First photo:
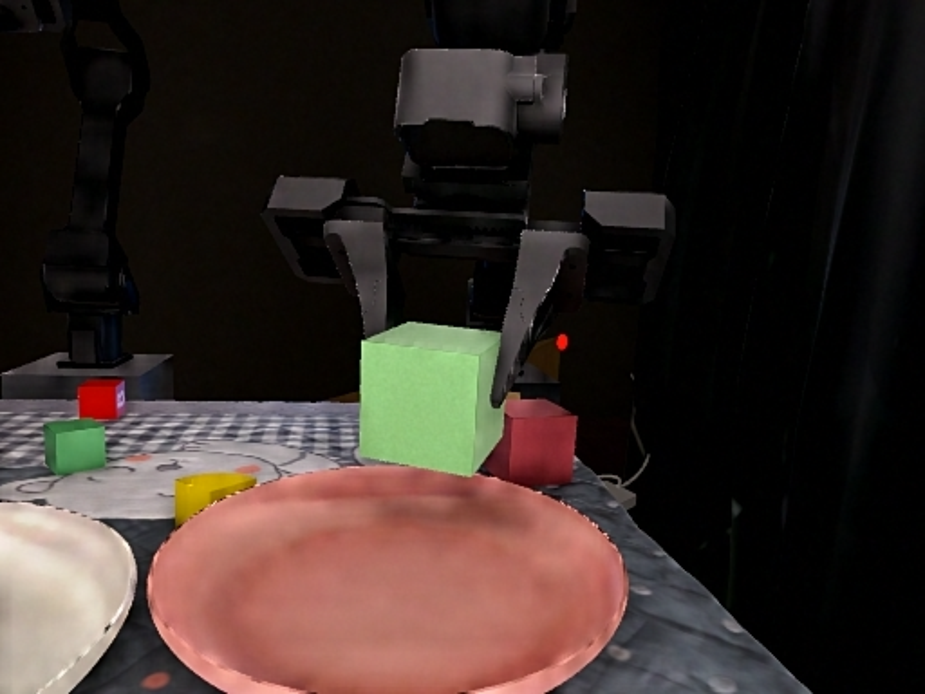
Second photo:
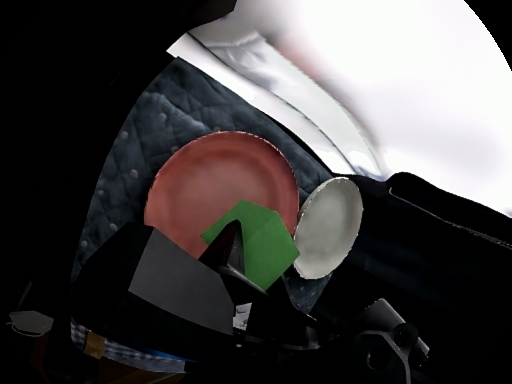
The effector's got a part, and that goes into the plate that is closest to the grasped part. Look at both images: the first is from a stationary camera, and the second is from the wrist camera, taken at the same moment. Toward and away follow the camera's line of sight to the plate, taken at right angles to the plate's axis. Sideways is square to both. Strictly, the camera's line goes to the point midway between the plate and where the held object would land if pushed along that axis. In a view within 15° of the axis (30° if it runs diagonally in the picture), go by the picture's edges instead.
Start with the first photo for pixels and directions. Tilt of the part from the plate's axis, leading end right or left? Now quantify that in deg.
0°
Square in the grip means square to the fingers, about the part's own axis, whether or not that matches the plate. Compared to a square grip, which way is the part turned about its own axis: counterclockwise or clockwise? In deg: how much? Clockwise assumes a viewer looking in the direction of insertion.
clockwise, 9°
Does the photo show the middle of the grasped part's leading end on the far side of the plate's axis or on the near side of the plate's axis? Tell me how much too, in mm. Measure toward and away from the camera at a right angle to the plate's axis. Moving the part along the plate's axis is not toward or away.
far side, 7.8 mm
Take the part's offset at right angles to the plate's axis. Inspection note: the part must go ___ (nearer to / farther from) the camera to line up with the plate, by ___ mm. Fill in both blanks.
Nearer to, 7.8 mm
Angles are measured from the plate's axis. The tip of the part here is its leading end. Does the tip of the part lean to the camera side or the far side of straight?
It leans to the far side, by 4°.
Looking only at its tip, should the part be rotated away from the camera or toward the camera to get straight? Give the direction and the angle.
Toward the camera, 4°
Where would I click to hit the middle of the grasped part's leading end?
[434, 446]
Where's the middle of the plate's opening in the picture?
[397, 542]
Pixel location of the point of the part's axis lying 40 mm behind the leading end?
[438, 358]
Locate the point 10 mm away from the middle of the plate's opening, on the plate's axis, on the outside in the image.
[398, 520]
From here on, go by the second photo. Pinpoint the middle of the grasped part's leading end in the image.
[236, 235]
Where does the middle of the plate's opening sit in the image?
[233, 220]
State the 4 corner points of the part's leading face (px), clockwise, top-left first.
[199, 235], [242, 198], [266, 235], [230, 269]
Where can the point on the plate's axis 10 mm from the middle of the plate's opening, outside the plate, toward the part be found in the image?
[237, 223]
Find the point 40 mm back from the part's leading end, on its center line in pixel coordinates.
[260, 253]
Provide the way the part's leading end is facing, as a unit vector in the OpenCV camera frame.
[-0.54, -0.16, 0.83]
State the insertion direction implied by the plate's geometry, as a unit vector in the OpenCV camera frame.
[-0.50, -0.21, 0.84]
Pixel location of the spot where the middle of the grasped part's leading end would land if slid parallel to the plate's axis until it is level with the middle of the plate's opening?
[220, 220]
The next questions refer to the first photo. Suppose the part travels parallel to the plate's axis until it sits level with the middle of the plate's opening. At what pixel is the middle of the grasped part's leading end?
[430, 535]
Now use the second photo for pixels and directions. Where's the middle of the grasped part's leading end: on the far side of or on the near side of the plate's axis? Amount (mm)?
near side, 12.7 mm
